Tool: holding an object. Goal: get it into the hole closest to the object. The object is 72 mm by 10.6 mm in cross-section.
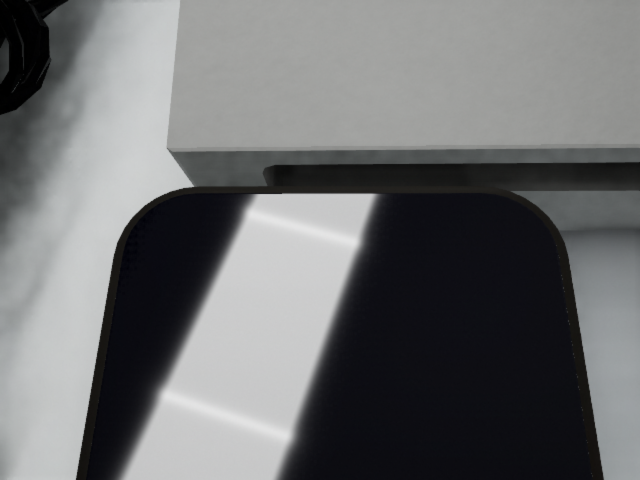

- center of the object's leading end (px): (338, 194)
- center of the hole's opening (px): (468, 178)
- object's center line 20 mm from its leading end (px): (337, 307)
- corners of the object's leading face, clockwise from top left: (163, 181), (516, 180), (502, 207), (178, 207)
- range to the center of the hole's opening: 11.3 cm
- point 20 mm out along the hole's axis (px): (474, 285)
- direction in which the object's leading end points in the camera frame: [0.02, -0.92, 0.40]
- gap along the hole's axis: 6 mm
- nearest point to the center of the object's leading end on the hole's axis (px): (469, 208)
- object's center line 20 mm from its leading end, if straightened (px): (337, 311)
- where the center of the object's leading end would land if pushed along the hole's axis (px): (338, 162)
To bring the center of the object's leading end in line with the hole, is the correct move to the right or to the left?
right
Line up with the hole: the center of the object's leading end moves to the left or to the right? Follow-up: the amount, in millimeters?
23 mm right
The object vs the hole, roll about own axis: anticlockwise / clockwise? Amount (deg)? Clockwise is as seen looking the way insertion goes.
1 degree clockwise
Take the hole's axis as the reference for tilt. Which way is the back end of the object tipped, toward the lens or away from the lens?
Toward the lens
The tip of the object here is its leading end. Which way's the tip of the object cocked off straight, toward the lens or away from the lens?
Away
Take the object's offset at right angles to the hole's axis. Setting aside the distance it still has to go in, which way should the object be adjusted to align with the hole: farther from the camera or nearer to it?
Farther
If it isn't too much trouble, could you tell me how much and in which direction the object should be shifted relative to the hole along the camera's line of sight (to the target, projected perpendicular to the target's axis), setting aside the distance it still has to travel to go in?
10 mm away from the camera
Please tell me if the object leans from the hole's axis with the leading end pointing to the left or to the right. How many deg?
1 degree left
